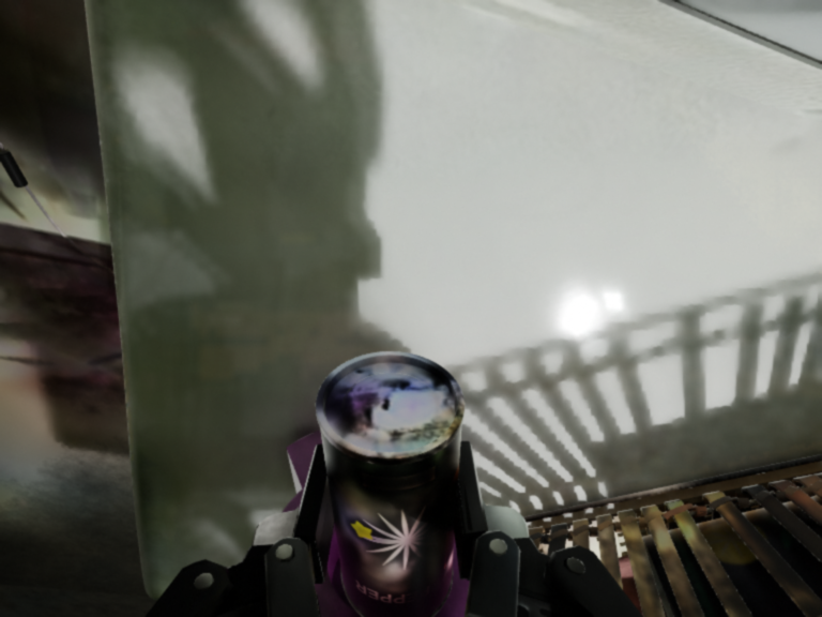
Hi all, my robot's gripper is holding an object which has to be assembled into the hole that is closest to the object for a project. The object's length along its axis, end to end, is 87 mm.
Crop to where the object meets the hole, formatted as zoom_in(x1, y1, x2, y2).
zoom_in(260, 247, 630, 617)
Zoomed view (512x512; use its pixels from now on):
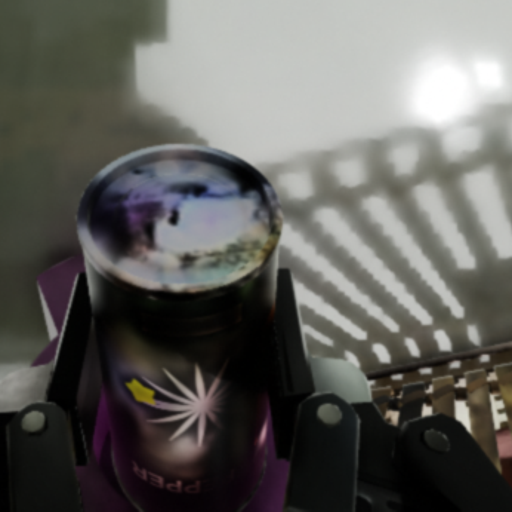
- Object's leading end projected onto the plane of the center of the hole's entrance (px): (189, 453)
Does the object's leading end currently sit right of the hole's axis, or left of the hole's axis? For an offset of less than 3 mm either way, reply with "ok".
Right
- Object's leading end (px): (189, 444)
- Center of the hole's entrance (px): (168, 428)
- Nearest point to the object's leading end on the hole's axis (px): (167, 419)
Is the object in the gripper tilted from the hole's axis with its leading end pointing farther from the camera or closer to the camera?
Closer
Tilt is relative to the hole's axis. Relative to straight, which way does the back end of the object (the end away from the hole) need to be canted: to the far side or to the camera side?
Camera side
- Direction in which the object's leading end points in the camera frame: [0.01, 0.83, 0.55]
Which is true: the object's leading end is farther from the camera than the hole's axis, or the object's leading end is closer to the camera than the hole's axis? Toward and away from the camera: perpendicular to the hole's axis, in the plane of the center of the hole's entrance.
Closer
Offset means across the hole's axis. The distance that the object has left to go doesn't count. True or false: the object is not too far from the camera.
True
